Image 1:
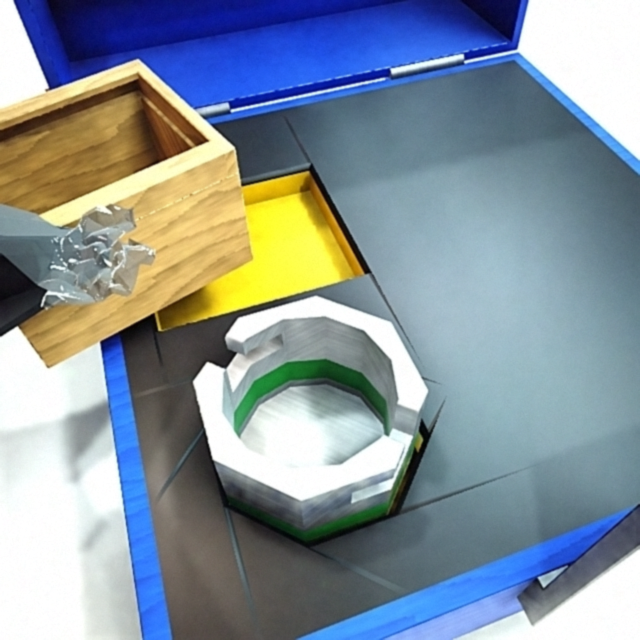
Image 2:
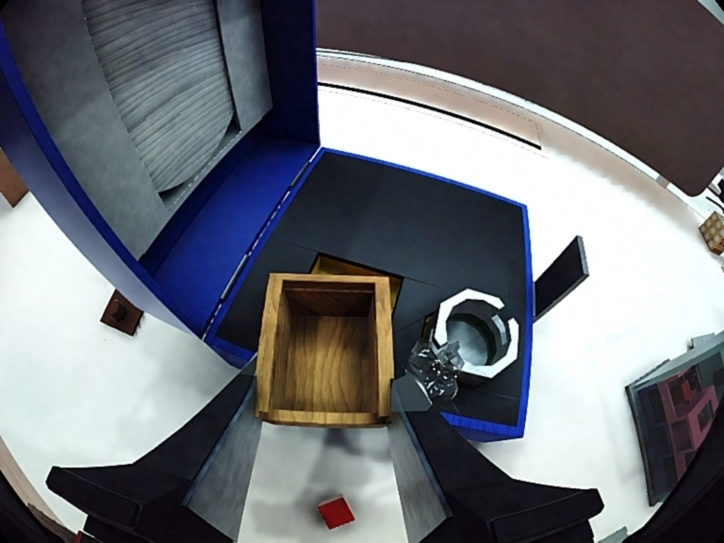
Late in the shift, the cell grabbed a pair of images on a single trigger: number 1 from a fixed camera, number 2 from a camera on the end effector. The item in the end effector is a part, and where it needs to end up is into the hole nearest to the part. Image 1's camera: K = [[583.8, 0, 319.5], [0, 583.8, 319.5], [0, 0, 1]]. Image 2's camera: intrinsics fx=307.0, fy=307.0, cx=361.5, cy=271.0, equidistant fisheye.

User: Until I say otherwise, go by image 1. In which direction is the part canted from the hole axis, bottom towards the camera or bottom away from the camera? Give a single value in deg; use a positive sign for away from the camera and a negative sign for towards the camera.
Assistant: 0

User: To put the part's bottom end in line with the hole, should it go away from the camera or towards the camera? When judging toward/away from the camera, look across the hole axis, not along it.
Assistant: away

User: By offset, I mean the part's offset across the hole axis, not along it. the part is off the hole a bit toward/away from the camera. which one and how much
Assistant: toward, 3.5 mm

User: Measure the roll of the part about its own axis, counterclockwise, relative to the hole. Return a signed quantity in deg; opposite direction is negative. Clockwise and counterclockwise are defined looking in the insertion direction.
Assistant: 17

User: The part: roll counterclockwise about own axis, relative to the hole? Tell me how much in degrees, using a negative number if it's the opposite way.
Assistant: 17
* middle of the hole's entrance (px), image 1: (241, 237)
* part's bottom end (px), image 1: (117, 256)
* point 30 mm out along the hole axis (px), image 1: (226, 147)
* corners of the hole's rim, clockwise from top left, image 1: (126, 206), (310, 163), (370, 272), (154, 332)
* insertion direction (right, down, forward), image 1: [0.02, 0.61, 0.79]
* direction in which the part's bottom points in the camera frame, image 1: [0.02, 0.61, 0.79]
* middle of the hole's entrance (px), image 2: (343, 309)
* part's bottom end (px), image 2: (328, 367)
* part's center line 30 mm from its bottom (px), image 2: (325, 346)
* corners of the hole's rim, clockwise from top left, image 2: (318, 252), (403, 276), (375, 377), (276, 344)
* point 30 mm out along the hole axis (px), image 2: (345, 278)
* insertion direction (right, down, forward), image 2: [-0.07, 0.54, 0.84]
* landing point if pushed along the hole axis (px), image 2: (328, 371)
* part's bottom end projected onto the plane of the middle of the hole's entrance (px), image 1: (125, 276)
